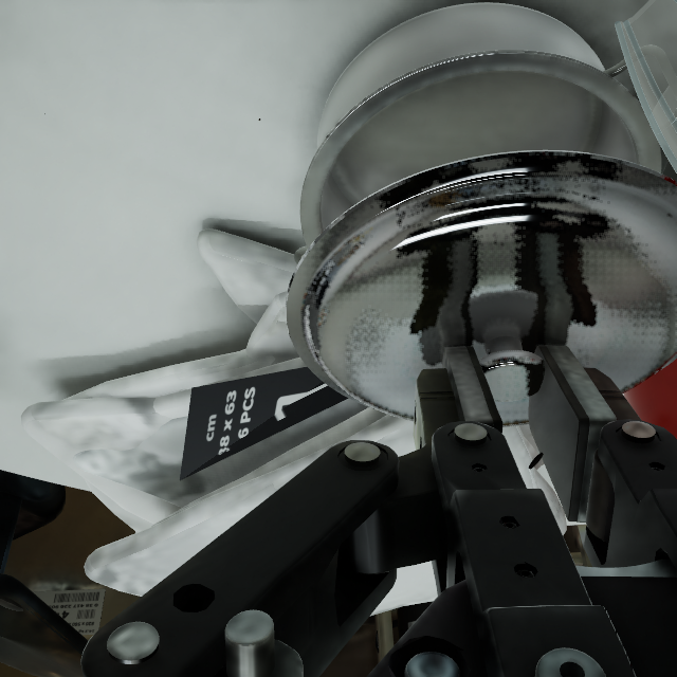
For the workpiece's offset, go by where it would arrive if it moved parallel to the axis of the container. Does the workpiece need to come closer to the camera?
No.

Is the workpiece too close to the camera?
Yes.

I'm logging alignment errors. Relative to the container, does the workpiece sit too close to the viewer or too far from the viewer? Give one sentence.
It sits too close to the viewer.

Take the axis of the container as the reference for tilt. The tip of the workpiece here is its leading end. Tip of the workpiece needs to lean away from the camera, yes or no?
Yes

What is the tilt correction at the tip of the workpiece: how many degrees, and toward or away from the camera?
2° away from the camera

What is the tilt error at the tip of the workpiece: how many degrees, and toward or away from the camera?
2° toward the camera

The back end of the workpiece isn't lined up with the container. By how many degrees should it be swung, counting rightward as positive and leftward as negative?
+3°

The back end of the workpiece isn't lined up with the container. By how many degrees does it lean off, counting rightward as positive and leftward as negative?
-3°

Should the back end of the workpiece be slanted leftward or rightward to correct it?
It should be slanted rightward.
